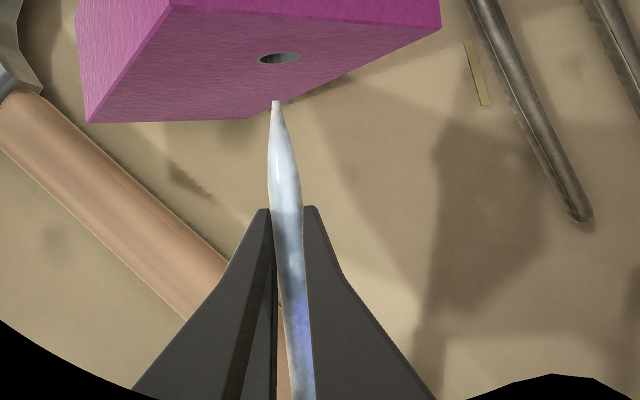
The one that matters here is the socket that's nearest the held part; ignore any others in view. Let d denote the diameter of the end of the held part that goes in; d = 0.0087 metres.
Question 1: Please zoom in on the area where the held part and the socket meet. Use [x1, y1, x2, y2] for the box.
[180, 20, 390, 230]
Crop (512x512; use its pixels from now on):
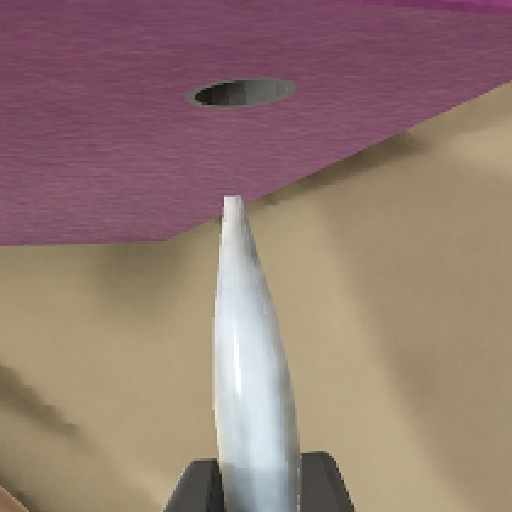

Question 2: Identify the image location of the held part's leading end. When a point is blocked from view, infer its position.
(232, 196)

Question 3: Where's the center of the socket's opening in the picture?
(240, 93)

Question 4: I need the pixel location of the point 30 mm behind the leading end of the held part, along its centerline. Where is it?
(262, 472)

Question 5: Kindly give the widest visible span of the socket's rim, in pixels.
92 px

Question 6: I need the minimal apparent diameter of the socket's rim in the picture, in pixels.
24 px

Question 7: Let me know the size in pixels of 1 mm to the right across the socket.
9.9

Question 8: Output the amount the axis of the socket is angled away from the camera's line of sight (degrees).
75°

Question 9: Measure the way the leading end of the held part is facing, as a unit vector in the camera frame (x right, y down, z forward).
[-0.08, -0.96, -0.28]

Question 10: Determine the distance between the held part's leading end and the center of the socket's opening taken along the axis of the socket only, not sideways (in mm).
9.9 mm

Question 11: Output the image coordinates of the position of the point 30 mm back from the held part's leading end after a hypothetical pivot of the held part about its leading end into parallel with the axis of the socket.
(265, 484)

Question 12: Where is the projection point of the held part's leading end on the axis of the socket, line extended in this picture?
(251, 190)

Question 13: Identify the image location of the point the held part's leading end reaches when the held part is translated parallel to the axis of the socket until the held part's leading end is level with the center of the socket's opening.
(221, 100)

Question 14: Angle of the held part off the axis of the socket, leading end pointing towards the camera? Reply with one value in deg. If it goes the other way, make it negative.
16

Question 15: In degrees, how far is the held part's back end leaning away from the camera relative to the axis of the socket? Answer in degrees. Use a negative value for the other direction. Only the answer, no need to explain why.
16

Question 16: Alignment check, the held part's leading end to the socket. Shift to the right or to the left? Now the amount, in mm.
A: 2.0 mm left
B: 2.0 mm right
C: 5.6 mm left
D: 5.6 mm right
B

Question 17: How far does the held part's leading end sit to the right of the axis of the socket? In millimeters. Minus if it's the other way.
-2.0

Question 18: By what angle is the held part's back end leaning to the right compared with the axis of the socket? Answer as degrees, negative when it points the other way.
-1

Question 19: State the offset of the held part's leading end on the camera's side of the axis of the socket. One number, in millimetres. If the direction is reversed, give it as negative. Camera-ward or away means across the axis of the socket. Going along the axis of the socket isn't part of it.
-2.0

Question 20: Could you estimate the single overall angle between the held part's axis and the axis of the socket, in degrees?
16°
